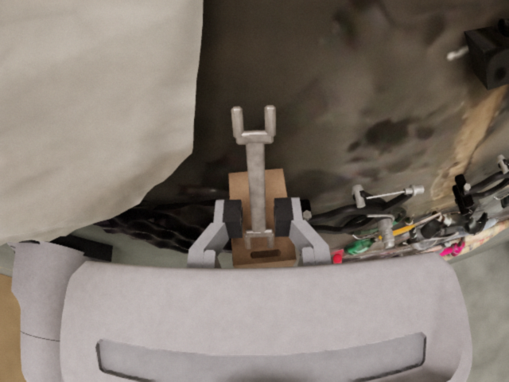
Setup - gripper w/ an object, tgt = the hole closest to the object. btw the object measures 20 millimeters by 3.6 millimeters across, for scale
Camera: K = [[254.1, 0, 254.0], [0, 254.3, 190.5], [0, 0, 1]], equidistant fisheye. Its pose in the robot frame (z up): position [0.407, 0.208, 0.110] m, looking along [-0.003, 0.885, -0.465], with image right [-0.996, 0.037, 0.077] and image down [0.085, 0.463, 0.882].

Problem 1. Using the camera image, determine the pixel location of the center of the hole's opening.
[265, 253]
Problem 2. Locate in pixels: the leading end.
[259, 248]
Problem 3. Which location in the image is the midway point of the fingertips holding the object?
[257, 202]
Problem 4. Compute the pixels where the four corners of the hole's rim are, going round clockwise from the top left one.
[250, 251], [280, 249], [281, 255], [250, 258]
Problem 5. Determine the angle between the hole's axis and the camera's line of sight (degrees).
13.4
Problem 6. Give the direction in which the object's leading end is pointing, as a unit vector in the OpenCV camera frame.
[0.04, 0.77, 0.64]
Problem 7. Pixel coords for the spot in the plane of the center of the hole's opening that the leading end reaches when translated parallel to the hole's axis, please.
[259, 248]
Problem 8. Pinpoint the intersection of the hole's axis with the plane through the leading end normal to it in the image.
[265, 253]
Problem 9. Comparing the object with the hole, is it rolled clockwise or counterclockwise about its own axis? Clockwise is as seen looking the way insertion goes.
clockwise
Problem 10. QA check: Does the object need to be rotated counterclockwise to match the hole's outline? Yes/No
Yes
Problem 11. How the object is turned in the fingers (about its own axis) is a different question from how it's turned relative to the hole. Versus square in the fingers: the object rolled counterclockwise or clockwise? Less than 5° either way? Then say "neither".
neither
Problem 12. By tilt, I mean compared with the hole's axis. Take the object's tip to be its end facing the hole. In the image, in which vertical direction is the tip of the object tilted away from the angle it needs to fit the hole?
Down
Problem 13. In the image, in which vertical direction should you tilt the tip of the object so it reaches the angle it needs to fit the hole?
Up
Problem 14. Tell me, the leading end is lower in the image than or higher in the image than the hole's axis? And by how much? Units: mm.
4.1 mm higher
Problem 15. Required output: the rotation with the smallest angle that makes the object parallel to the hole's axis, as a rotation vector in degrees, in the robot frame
[-22, 0, 1]
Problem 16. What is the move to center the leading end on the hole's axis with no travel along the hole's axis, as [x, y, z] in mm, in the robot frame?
[-3.7, 0.0, 4.4]
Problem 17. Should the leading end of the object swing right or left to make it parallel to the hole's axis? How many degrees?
0.5° left
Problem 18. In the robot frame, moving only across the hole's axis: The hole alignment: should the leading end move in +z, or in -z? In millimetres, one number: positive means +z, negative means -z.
4.4
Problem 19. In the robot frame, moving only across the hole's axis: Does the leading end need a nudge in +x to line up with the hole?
no
